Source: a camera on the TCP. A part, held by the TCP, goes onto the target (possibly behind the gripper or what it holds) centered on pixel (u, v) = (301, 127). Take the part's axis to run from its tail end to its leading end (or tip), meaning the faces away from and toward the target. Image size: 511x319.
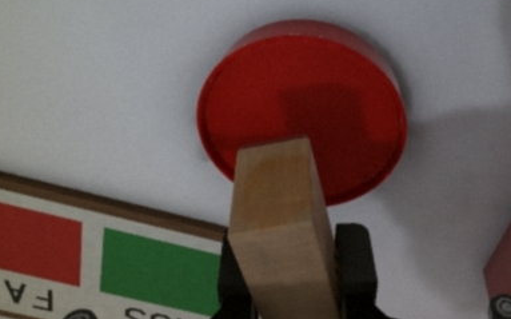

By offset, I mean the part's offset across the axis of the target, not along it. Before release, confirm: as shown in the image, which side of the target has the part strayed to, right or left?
Right

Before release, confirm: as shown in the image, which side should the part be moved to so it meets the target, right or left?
Left

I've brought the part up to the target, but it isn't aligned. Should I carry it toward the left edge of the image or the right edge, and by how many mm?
The left edge, 1 mm

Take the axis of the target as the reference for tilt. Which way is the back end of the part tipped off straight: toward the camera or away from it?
The back end is tipped toward the camera.

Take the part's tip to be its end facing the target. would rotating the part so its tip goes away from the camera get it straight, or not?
no

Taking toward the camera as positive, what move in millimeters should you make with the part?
4 mm

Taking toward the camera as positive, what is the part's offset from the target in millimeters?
-4 mm

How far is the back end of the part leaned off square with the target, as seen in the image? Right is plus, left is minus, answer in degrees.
7°

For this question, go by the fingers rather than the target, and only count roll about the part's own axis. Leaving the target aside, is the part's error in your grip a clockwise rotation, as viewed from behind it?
No
